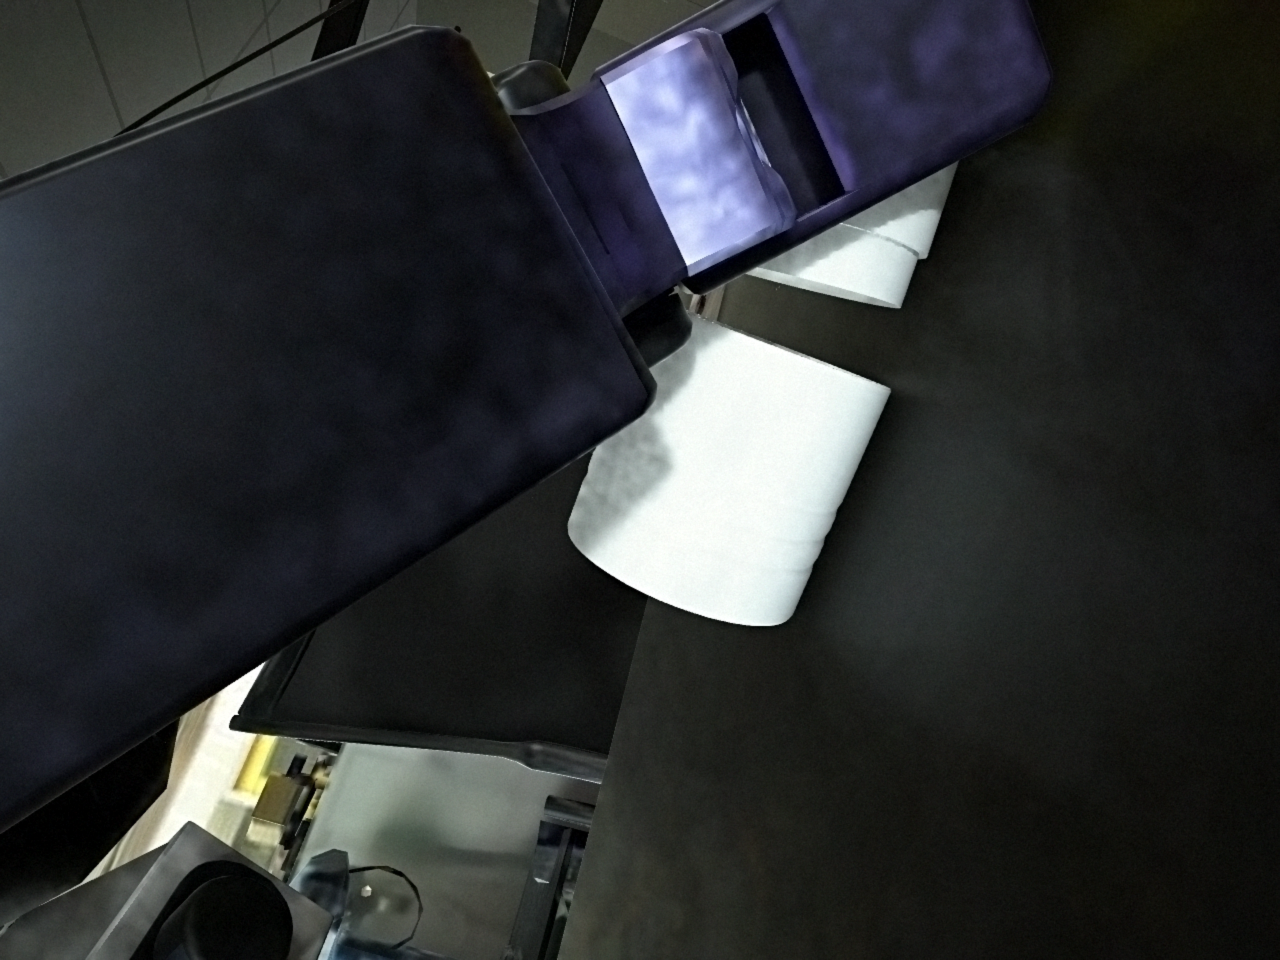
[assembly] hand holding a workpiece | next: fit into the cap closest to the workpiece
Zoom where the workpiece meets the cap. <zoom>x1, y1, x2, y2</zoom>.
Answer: <zoom>570, 80, 1000, 510</zoom>
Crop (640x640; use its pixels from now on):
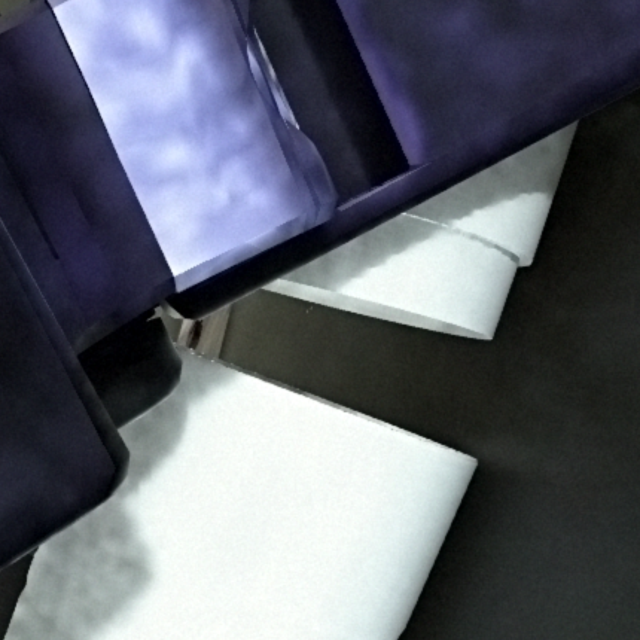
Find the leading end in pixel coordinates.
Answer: [334, 307]
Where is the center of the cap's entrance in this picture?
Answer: [296, 390]
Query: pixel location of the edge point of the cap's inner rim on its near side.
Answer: [294, 392]
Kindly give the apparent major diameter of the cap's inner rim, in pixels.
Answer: 355 px
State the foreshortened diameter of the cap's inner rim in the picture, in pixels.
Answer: 5 px
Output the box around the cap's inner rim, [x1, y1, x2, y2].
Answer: [132, 328, 463, 454]
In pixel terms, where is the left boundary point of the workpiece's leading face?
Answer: [183, 269]
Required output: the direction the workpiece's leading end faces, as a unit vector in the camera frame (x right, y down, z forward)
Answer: [-0.24, 0.95, 0.22]
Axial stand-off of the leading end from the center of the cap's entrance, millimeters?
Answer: 7.0 mm
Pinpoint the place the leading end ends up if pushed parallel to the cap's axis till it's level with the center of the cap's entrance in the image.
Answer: [300, 392]
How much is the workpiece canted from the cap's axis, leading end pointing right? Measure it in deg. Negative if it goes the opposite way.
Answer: 6
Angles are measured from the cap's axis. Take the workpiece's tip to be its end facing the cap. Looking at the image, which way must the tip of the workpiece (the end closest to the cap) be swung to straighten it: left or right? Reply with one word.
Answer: left
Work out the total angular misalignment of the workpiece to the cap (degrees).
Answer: 6°
